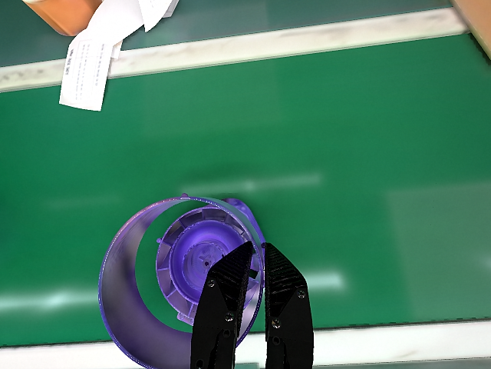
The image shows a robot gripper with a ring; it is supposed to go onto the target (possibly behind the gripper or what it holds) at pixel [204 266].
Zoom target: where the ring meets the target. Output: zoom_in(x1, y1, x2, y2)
zoom_in(140, 159, 350, 369)
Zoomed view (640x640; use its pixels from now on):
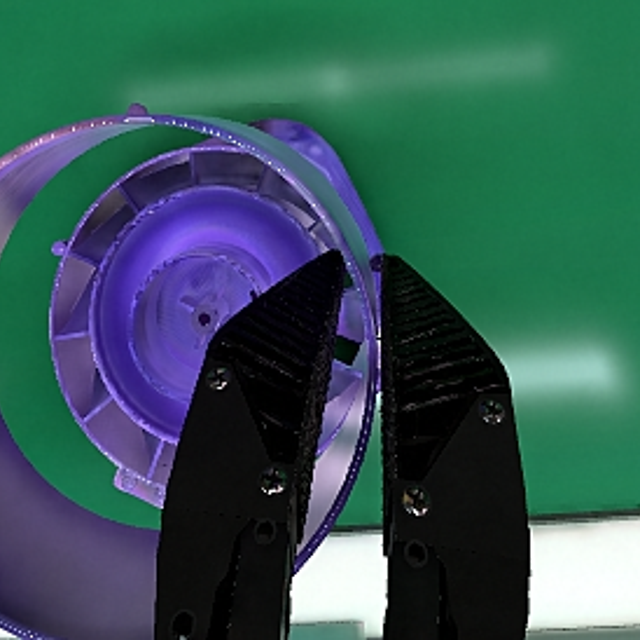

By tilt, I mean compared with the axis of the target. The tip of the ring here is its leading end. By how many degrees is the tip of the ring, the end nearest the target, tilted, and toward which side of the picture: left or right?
4.0° to the left

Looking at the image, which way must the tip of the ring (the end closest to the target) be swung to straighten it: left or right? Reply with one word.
right

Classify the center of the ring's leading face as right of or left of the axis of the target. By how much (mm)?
Left, 1.2 mm

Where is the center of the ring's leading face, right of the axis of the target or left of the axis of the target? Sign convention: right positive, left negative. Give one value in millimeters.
-1.2

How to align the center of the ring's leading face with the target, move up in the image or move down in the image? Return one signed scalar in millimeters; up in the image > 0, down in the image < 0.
-8.1

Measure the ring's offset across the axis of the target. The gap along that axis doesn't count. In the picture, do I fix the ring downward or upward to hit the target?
Fix it downward in the picture.

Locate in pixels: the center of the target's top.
[196, 326]

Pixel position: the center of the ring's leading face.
[178, 313]

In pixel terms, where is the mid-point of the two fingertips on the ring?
[363, 259]

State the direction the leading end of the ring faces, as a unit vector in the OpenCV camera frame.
[0.00, 0.17, 0.99]

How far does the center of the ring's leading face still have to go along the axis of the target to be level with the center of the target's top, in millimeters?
17.1 mm

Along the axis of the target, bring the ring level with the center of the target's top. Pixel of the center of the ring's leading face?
[194, 301]

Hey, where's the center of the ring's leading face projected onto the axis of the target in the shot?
[181, 341]
